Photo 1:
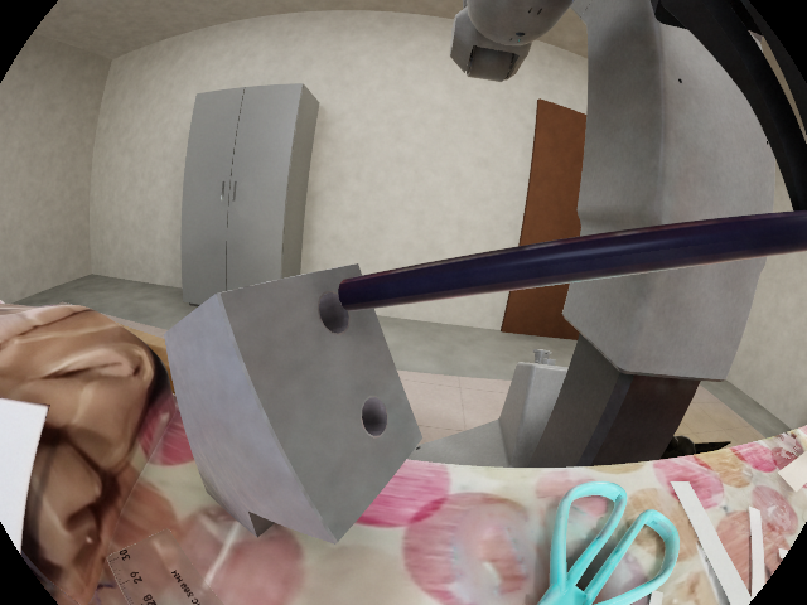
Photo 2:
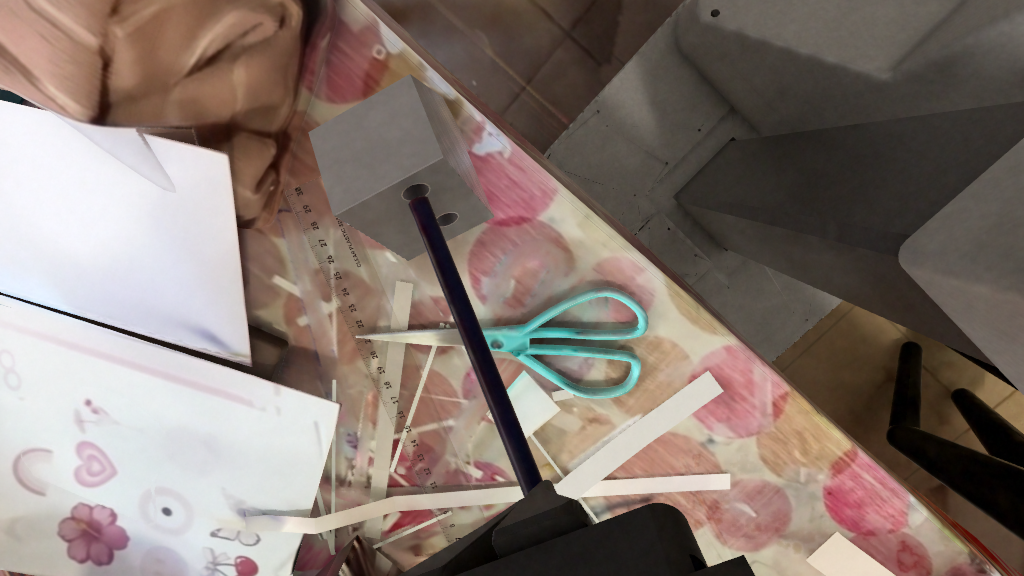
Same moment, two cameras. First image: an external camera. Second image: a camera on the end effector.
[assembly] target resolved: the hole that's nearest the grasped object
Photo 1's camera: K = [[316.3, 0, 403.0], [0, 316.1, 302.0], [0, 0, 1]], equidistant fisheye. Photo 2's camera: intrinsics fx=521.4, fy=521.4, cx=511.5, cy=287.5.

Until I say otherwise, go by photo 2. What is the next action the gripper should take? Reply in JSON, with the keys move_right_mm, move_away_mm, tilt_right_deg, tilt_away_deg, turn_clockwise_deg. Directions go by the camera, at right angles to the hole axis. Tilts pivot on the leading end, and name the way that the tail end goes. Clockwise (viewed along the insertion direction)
{"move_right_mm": 0.4, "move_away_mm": 3.1, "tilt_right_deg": -2, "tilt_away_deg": -9, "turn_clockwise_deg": 0}
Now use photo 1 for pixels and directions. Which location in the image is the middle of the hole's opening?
[334, 312]
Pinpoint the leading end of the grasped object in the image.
[347, 295]
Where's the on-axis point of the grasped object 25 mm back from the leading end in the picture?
[439, 280]
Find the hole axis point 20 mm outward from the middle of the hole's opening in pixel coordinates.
[397, 291]
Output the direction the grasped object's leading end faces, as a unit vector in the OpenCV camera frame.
[-0.86, 0.11, 0.50]
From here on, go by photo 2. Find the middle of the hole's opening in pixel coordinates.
[416, 192]
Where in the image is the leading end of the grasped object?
[417, 200]
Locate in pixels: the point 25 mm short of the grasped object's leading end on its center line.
[440, 258]
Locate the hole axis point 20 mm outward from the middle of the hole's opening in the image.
[431, 234]
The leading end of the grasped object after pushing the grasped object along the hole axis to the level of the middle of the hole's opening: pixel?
[413, 188]
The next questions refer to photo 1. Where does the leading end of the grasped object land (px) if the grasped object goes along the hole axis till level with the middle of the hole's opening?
[331, 301]
